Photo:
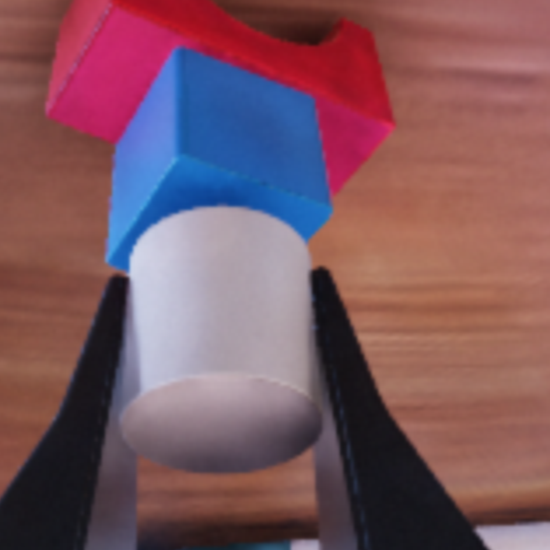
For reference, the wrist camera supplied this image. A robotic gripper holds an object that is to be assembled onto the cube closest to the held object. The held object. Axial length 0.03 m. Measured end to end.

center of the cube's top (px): [217, 239]
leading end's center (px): [220, 265]
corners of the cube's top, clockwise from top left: [178, 152], [338, 209], [250, 310], [103, 265]
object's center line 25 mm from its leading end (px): [221, 400]
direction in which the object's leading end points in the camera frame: [0.03, -0.64, 0.77]
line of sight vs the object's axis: 51 deg
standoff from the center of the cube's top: 8.5 mm
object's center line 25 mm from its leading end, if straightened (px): [223, 399]
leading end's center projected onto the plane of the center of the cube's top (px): [219, 226]
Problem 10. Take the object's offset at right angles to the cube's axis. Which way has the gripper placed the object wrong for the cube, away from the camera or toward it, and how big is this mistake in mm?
Toward the camera, 3.2 mm.
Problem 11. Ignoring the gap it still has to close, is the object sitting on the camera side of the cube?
Yes
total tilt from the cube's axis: 1 deg
